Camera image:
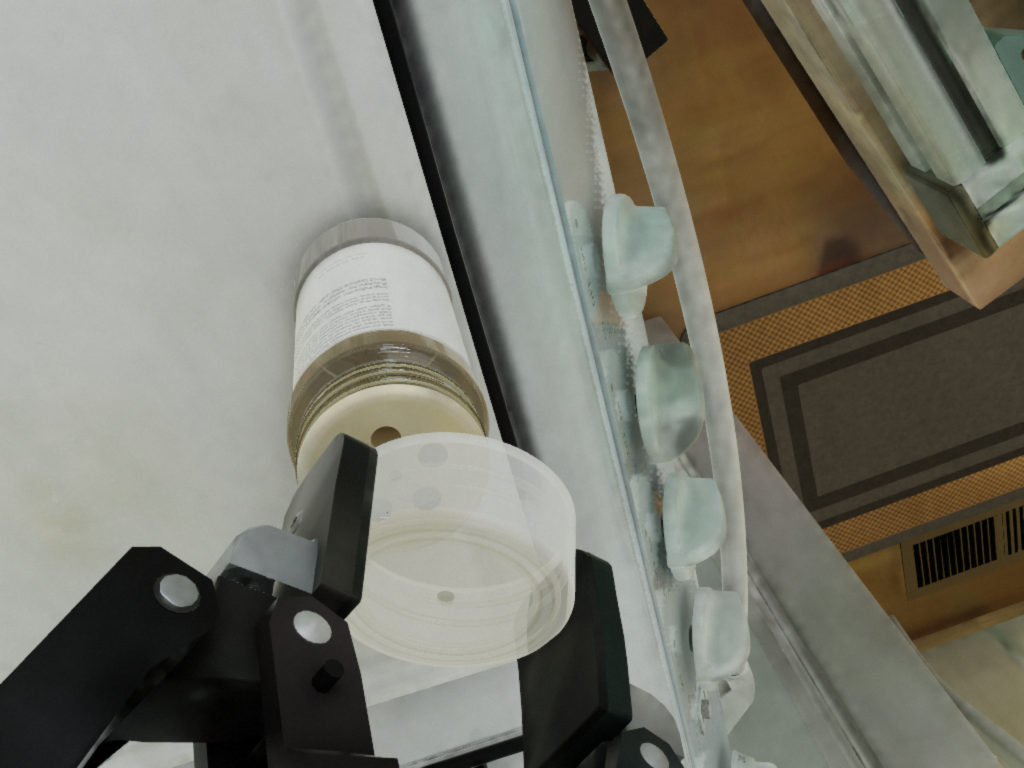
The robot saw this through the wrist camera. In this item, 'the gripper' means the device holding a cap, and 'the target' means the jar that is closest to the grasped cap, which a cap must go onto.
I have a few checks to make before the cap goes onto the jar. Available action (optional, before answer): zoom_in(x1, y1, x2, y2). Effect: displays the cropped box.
zoom_in(140, 228, 680, 768)
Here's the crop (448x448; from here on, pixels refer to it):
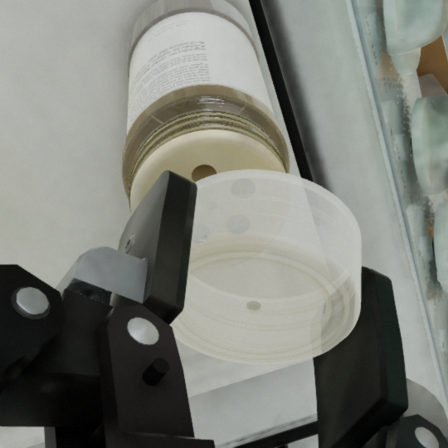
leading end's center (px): (261, 240)
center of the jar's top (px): (211, 206)
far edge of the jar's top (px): (223, 271)
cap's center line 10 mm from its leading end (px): (257, 276)
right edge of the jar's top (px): (291, 192)
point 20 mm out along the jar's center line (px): (217, 251)
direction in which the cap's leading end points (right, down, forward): [0.05, -0.67, 0.74]
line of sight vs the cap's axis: 50°
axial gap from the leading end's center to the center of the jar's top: 26 mm
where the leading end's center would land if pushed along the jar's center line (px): (249, 182)
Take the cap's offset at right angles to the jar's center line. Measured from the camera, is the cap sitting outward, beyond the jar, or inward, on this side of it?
Inward
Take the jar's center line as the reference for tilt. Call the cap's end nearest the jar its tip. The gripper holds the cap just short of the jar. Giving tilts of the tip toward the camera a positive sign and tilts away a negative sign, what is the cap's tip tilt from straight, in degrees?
+15°
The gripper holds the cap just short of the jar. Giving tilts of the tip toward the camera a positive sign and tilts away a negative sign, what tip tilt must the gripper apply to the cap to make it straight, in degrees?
-15°
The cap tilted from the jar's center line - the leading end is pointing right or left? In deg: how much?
13° right
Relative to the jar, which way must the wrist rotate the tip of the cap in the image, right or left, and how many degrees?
Left, 13 degrees
